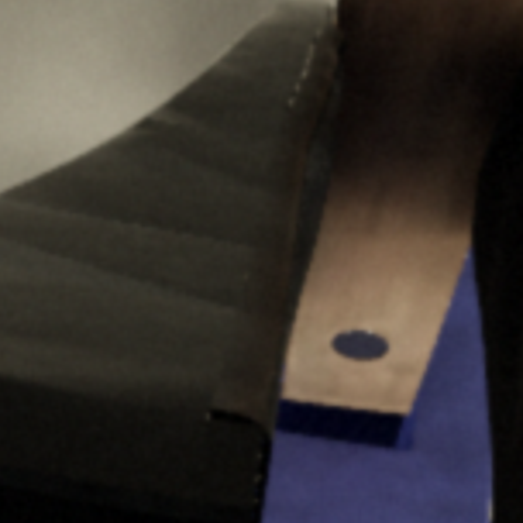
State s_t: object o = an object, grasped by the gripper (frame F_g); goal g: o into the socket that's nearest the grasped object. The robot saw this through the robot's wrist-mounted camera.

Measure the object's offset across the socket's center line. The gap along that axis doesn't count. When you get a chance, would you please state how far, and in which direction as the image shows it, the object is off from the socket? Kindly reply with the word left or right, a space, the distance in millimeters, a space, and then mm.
right 2 mm

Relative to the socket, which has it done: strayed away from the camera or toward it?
away

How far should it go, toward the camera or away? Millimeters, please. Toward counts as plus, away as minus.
+2 mm

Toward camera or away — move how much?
2 mm toward the camera.
